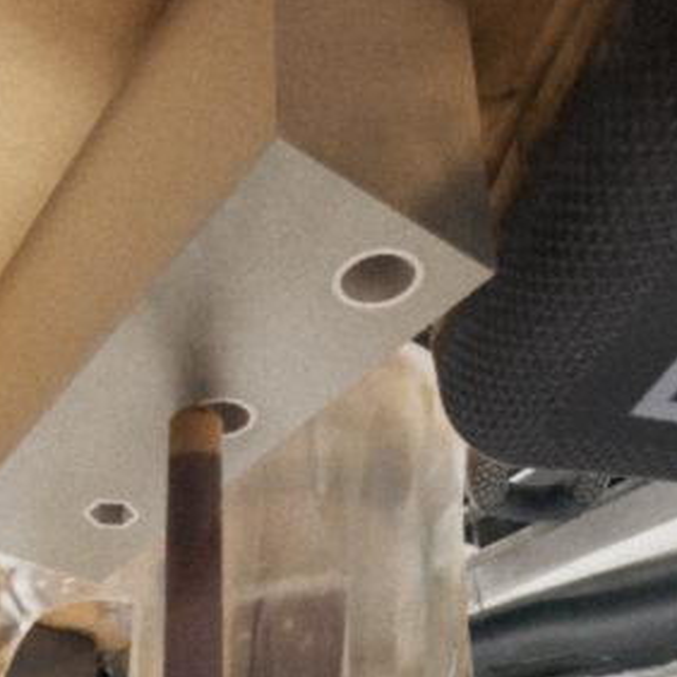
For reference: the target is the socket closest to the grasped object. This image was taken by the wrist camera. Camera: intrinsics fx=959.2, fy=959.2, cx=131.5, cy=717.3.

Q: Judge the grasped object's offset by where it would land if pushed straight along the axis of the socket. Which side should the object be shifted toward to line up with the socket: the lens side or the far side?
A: the far side
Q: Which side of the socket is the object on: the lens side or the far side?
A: the lens side
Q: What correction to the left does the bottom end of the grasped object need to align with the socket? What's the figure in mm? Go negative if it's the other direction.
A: -3.7
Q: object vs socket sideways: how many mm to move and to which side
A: 3.7 mm, right
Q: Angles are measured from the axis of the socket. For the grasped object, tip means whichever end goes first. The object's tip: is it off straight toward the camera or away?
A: Away, by 3°.
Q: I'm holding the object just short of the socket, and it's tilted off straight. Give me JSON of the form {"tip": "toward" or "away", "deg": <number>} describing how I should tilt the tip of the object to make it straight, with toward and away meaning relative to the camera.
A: {"tip": "toward", "deg": 3}
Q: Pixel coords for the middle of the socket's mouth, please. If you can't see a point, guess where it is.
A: (220, 418)
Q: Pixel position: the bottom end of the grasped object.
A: (195, 416)
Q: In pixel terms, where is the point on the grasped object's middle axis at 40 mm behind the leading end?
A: (192, 657)
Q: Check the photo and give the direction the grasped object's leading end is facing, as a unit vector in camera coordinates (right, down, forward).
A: [0.04, -0.92, 0.39]
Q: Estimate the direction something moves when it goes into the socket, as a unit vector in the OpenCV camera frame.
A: [0.04, -0.94, 0.33]
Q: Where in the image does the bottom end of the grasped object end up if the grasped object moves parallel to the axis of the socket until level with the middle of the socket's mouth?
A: (195, 405)
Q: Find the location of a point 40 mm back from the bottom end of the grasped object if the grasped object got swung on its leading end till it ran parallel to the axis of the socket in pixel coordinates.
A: (191, 664)
